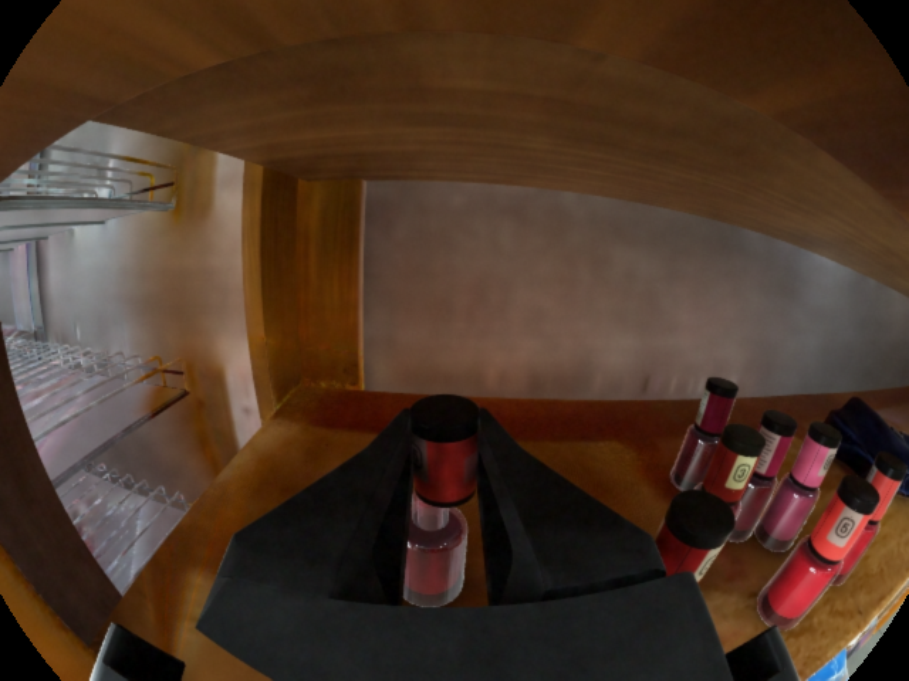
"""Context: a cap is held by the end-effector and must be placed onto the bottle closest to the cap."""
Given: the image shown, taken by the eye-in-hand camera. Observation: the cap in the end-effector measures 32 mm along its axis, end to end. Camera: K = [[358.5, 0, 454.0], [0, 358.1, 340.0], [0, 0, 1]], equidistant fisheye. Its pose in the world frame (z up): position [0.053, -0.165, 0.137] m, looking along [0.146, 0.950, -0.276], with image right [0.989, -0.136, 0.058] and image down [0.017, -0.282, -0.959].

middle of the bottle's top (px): (431, 495)
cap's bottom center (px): (445, 487)
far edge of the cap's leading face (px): (445, 468)
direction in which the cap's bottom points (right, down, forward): [0.00, 0.95, 0.30]
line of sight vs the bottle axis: 49°
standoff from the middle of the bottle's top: 2.1 mm
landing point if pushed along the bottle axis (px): (445, 491)
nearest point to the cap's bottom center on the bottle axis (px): (431, 491)
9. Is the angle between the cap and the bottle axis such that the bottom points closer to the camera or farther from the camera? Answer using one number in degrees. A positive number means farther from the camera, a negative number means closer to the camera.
1
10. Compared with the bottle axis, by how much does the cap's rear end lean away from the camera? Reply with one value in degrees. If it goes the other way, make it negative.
-1
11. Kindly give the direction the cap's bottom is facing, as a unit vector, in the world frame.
[0.06, 0.02, -1.00]
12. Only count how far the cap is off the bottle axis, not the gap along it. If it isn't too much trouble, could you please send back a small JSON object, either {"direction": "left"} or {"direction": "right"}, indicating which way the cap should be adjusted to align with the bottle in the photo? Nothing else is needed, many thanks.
{"direction": "left"}
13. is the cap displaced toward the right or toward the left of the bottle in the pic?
toward the right
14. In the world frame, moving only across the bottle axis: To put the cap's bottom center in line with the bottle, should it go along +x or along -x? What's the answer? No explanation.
-x
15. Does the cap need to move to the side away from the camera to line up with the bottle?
No
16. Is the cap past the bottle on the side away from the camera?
Yes
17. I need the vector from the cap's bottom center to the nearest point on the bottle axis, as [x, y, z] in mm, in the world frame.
[-5.1, -2.1, 0.0]
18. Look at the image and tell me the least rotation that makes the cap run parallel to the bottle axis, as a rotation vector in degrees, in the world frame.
[-1, 3, 0]
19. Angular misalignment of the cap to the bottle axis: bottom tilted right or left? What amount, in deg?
right, 3°
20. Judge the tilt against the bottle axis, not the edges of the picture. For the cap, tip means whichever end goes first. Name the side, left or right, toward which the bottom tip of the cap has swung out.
right
